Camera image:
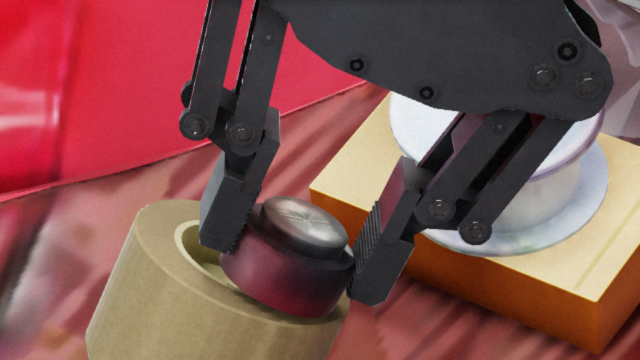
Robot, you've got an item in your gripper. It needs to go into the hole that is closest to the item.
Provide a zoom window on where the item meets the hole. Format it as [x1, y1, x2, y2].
[130, 0, 490, 360]
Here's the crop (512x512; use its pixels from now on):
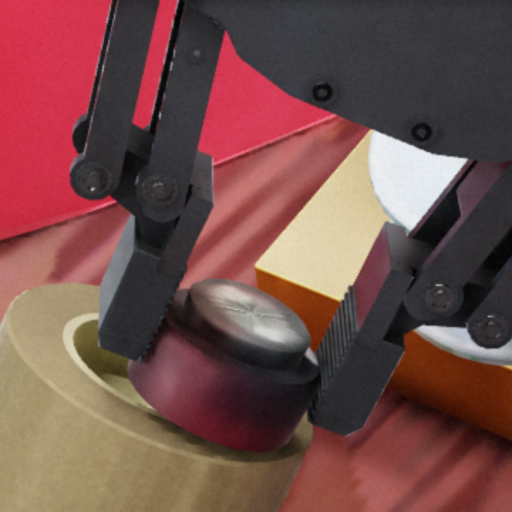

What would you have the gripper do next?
Shift the item 9.0 mm to the left and 7.8 mm further from the camera. Then slide it straight in.

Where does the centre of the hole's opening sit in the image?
(162, 370)

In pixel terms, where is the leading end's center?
(208, 401)

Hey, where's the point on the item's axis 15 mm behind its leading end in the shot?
(246, 323)

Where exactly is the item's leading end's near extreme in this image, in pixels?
(194, 434)

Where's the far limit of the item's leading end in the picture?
(222, 369)

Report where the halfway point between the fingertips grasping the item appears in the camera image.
(221, 375)

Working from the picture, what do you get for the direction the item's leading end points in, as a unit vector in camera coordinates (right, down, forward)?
[-0.41, 0.84, 0.36]

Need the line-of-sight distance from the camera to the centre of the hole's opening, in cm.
59.4 cm

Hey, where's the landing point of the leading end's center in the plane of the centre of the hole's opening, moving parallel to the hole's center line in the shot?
(204, 411)
